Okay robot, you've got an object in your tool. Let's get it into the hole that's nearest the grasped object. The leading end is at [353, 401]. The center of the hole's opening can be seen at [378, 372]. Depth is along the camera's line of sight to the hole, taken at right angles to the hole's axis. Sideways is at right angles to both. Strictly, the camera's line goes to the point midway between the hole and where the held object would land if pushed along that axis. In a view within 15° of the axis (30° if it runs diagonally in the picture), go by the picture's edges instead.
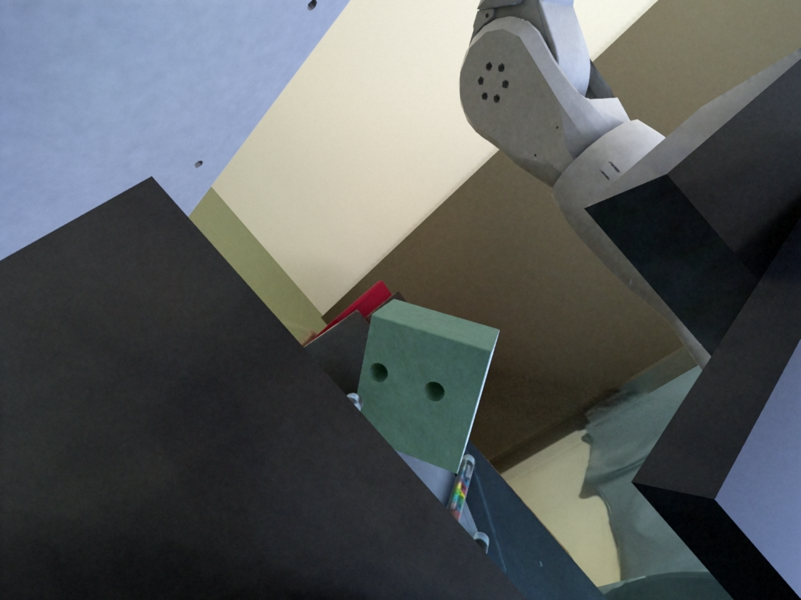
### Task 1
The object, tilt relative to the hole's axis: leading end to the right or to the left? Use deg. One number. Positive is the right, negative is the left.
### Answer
-5

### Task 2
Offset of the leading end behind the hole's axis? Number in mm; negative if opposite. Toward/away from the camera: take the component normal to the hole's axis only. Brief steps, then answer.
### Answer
Leading end at [353, 401], hole at [378, 372]
Gap along the axis ≈ 29.4 mm
Pushed straight in, it lands at [372, 381]
Its miss has a component of 9.9 px away from the viewer
Scale that way ≈ 1.37 px/mm
Offset = 9.9 / 1.37 = 7.2 mm
Answer: 7.2

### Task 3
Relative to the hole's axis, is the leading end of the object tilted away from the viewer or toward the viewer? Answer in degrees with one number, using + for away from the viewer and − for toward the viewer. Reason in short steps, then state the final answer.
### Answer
If it were straight, the object would be seen about 36° from end-on
It's seen about 22° from end-on
Its tail end leans 36 - 22 = 14° toward the viewer, so its leading end points away from the viewer
Answer: 14
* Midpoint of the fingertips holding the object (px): [260, 564]
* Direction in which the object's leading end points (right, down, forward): [0.08, -0.10, 0.99]
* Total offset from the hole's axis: 7.3 mm
